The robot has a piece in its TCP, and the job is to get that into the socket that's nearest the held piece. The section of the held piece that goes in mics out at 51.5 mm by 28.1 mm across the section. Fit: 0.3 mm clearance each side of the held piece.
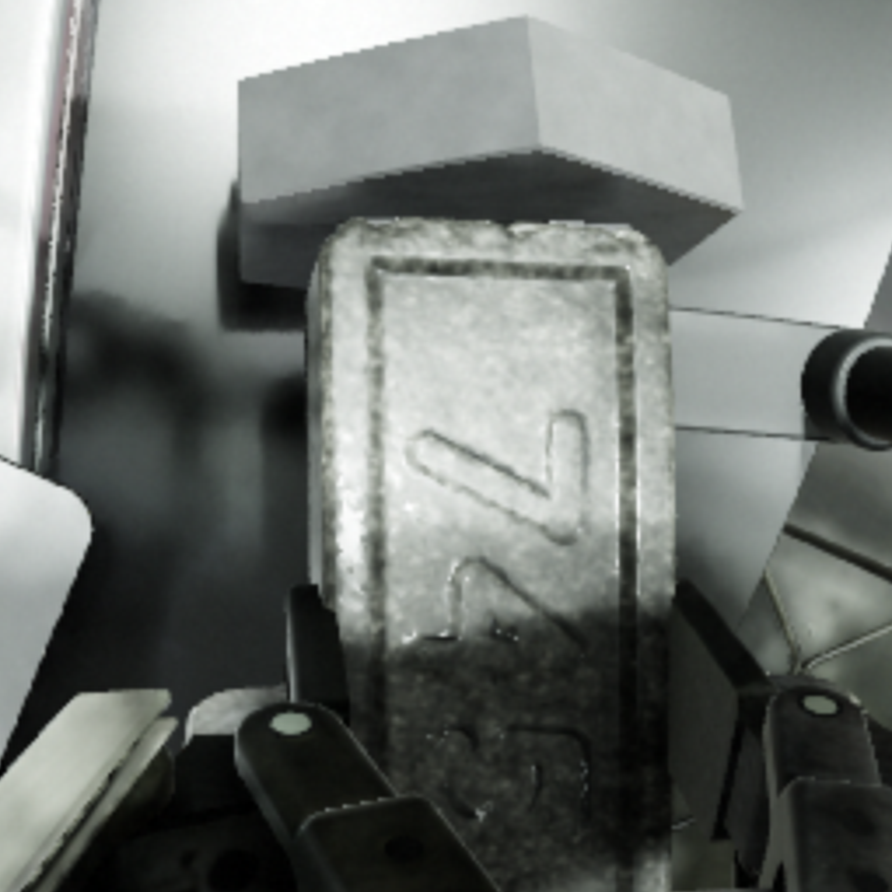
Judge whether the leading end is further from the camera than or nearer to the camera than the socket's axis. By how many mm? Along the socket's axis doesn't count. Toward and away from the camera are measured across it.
Nearer, 31.7 mm
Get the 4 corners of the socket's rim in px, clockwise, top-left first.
(336, 219), (639, 225), (591, 269), (323, 267)
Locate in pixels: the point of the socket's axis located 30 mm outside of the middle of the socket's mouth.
(485, 410)
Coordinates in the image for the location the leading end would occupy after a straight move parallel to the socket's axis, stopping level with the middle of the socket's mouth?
(472, 187)
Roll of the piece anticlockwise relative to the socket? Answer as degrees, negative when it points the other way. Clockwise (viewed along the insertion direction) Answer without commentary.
0
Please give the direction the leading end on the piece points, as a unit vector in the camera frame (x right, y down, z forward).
[-0.02, -1.00, -0.02]
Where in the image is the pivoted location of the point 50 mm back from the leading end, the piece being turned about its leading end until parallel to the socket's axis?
(492, 571)
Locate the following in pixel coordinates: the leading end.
(476, 238)
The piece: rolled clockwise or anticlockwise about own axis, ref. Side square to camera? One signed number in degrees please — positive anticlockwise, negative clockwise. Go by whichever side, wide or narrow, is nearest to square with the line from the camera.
-12
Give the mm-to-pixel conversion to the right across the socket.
5.6
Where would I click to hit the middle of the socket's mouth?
(475, 245)
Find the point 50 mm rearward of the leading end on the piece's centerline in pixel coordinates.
(488, 571)
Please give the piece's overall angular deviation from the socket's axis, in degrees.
1 degree
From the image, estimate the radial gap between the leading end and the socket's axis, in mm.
31.7 mm
